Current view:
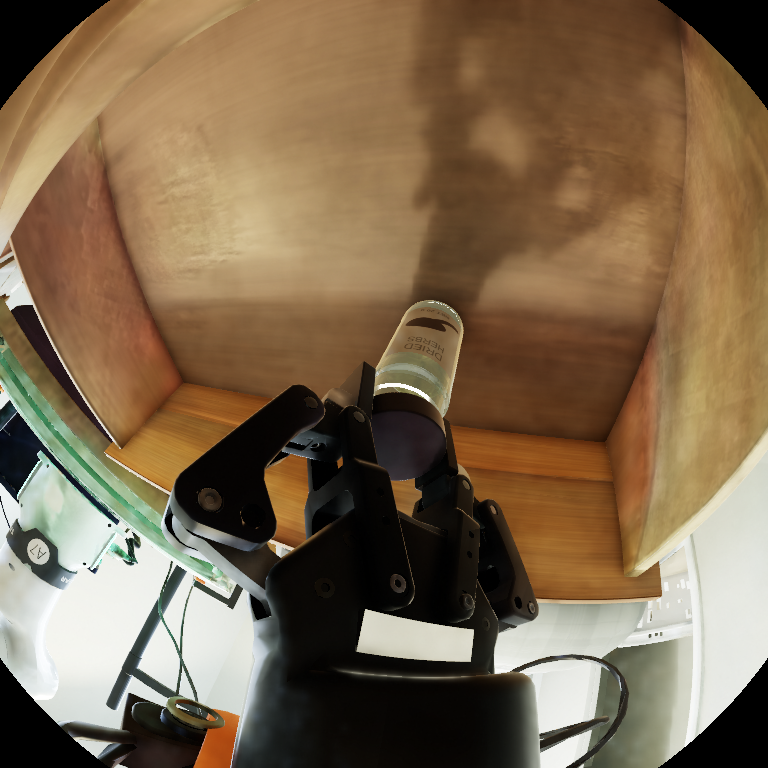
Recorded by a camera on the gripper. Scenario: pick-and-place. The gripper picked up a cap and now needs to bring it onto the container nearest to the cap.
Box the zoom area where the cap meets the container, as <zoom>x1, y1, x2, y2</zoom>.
<zoom>340, 350, 480, 490</zoom>
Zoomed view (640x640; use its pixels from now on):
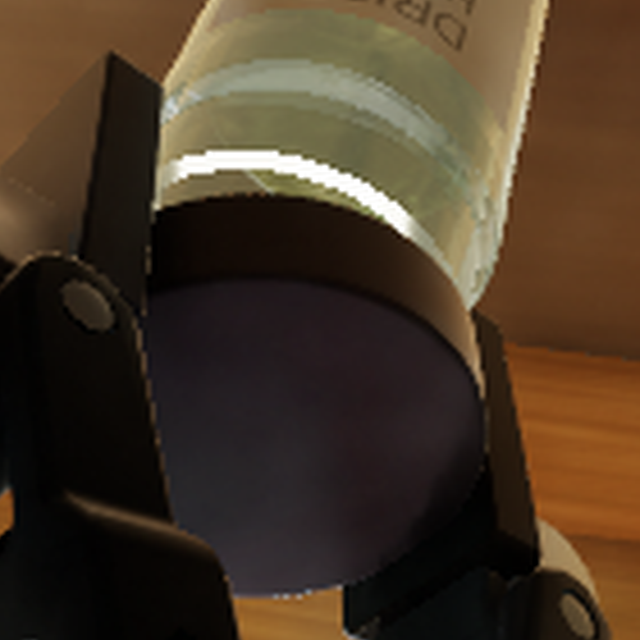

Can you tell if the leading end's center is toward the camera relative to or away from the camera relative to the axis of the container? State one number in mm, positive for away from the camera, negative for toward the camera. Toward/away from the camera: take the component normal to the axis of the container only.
1.5

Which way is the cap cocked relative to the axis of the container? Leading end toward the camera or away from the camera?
away

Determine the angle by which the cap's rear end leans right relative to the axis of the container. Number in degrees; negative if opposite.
14
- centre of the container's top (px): x=278, y=299
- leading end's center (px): x=255, y=369
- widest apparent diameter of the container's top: 369 px
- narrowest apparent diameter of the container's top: 251 px
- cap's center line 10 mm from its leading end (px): x=255, y=441
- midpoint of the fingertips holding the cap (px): x=254, y=239
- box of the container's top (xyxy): [102, 152, 463, 424]
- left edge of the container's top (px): x=102, y=235
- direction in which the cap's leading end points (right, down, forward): [0.03, -0.57, 0.82]
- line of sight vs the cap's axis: 43°
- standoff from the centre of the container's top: 8.7 mm
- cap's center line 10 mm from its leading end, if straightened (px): x=227, y=444
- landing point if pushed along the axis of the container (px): x=277, y=309
